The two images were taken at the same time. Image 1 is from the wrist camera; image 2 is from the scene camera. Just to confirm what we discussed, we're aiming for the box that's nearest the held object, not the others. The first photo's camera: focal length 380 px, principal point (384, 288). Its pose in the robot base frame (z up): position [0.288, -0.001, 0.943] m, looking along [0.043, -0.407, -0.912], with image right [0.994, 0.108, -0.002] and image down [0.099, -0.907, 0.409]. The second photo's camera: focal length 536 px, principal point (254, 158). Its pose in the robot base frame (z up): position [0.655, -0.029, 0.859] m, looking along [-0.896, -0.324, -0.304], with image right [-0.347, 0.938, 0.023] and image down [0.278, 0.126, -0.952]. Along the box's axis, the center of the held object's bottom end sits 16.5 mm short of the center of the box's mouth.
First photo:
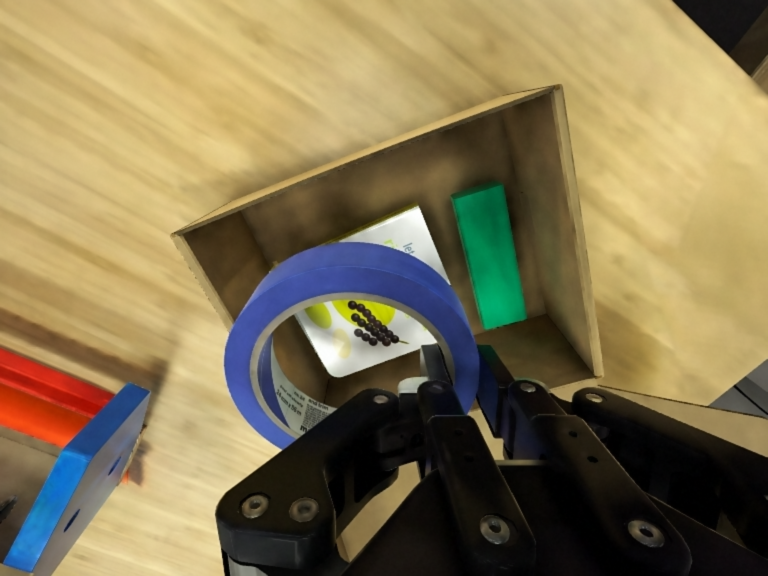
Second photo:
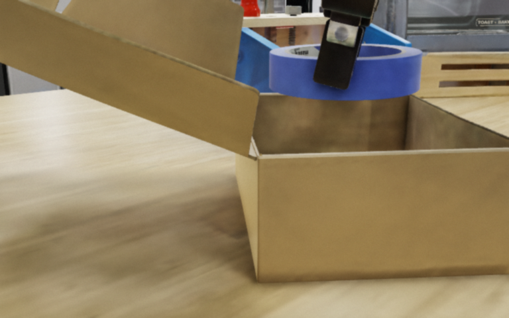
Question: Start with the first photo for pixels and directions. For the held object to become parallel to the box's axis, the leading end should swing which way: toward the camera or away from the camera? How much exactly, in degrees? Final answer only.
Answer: away, 2°
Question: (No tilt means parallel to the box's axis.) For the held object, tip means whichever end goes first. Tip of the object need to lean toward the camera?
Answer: No
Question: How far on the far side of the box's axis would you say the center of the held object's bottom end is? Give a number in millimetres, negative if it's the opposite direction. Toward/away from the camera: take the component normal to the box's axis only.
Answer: 7.5
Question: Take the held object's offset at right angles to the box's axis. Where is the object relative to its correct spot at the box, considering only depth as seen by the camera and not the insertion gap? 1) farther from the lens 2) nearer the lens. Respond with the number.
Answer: 1
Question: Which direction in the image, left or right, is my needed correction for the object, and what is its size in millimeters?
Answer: Right, 24.0 mm
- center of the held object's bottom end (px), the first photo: (356, 347)
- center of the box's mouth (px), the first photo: (407, 316)
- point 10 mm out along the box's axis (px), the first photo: (408, 326)
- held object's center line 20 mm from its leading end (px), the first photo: (353, 375)
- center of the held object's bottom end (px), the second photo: (343, 86)
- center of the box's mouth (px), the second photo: (349, 117)
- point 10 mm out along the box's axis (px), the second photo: (350, 102)
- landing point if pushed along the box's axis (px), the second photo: (341, 109)
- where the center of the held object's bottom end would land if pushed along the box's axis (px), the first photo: (358, 329)
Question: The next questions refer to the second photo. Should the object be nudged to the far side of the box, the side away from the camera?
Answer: No
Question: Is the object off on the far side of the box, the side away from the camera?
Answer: Yes
